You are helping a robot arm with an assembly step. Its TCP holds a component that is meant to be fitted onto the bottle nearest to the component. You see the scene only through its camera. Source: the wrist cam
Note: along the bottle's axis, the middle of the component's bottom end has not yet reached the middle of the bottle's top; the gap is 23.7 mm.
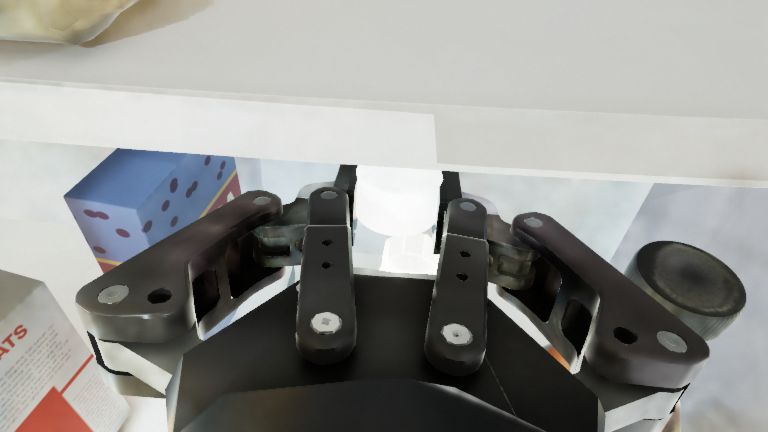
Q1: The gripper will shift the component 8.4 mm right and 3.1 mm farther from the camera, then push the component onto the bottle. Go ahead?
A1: No. Tilt the component's back end 6° closer to the camera, pivoting on its leading end. Then make that move, and push it straight on.
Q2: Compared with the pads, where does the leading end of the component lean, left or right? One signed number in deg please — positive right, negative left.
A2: 0
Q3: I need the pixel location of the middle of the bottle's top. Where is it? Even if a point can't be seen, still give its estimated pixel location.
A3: [412, 252]
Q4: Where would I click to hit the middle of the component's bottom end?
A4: [395, 210]
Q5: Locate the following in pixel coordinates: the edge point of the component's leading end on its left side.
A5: [354, 205]
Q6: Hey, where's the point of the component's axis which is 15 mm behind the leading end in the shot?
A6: [399, 175]
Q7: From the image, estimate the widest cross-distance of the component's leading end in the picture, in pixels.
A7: 83 px
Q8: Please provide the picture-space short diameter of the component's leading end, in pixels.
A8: 48 px
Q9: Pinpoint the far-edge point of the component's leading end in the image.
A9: [399, 188]
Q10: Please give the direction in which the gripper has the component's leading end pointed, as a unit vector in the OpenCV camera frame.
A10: [-0.07, 0.81, 0.59]
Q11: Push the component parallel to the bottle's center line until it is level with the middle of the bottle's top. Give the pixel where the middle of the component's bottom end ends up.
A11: [391, 255]
